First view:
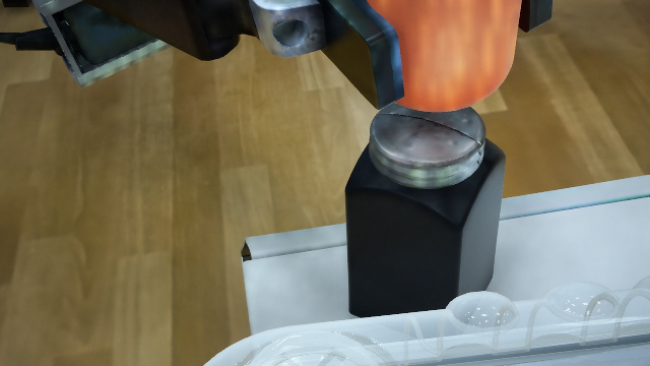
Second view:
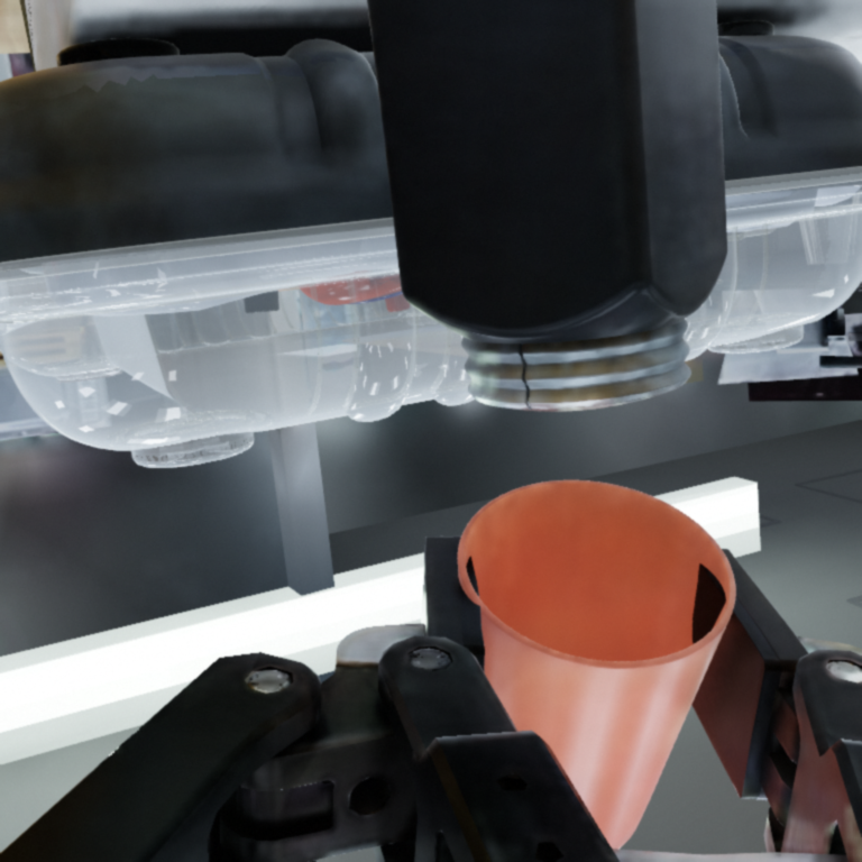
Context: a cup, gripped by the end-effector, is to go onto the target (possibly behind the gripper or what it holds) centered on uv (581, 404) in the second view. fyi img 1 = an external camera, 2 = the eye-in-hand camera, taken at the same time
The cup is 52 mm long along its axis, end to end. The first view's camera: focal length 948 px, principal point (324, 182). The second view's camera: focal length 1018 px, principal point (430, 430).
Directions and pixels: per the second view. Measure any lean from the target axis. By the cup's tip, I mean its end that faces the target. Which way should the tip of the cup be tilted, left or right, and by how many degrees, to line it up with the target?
Left, 11 degrees
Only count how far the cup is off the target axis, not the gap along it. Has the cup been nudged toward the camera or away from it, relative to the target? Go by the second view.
Away from it
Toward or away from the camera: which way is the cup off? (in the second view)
Away from the camera
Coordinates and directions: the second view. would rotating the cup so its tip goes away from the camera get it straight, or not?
yes
